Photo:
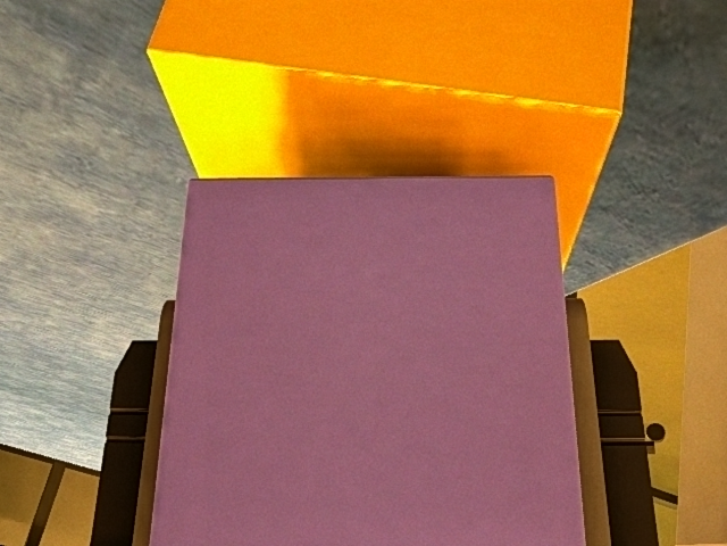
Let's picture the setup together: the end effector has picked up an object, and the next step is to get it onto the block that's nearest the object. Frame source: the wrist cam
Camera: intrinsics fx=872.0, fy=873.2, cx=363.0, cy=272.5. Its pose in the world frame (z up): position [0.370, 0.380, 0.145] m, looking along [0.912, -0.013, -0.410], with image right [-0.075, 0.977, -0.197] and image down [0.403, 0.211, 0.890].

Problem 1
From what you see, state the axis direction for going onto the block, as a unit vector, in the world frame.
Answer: [0.00, 0.00, -1.00]

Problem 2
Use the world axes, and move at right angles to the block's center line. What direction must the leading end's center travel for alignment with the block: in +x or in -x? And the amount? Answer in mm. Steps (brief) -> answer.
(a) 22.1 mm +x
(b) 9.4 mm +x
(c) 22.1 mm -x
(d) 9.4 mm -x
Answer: Move right ≈ -0.5 mm, along [0.01, 1.00, 0.00]
Move away from the camera ≈ 9.4 mm, along [1.00, -0.01, 0.00]
x: -0.5 × 0.01 + 9.4 × 1.0 = 9.4 mm
So: b

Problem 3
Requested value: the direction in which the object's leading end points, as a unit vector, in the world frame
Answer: [-0.01, -0.18, -0.98]

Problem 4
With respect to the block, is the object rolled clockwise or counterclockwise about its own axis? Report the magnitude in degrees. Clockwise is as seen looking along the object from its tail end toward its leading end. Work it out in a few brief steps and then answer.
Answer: Across its leading end, its midline runs from [221, 253] to [530, 252]
Matched to the block, that would run from [222, 254] to [530, 251]
So it's rolled about 1° clockwise
So: Clockwise, 1°

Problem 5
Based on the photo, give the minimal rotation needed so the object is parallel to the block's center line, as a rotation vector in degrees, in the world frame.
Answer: [11, 0, 0]

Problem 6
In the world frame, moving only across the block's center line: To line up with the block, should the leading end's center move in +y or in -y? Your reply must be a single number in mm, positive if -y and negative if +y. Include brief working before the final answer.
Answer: Move right ≈ -0.5 mm, along [0.01, 1.00, 0.00]
Move away from the camera ≈ 9.4 mm, along [1.00, -0.01, 0.00]
y: -0.5 × 1.0 + 9.4 × -0.01 = -0.6 mm
So: 0.6

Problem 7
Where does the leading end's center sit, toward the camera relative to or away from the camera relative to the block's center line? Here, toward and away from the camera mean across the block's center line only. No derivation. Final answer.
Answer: Toward

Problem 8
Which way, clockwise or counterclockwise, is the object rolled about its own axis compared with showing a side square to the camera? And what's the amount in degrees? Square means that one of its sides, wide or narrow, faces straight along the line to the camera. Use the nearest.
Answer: Counterclockwise, 2°

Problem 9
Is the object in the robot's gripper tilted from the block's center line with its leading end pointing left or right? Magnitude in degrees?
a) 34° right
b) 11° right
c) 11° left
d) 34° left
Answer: c

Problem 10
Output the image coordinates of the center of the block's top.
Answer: [382, 203]

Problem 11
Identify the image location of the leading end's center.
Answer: [374, 252]

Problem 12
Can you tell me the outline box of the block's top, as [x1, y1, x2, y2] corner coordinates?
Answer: [143, 49, 624, 311]

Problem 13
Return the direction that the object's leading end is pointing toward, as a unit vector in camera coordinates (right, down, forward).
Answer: [0.01, -0.92, 0.40]

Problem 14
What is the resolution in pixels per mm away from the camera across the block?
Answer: 2.7

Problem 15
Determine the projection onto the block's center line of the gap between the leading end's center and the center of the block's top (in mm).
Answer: 14.5 mm

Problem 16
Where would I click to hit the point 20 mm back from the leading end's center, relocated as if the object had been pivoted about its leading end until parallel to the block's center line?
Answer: [349, 368]

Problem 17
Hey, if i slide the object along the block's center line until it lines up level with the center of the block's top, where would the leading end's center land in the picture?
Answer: [391, 177]

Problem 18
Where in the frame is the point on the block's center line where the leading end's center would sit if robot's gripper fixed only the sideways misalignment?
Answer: [366, 275]

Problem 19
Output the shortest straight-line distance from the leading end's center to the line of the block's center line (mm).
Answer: 9.5 mm
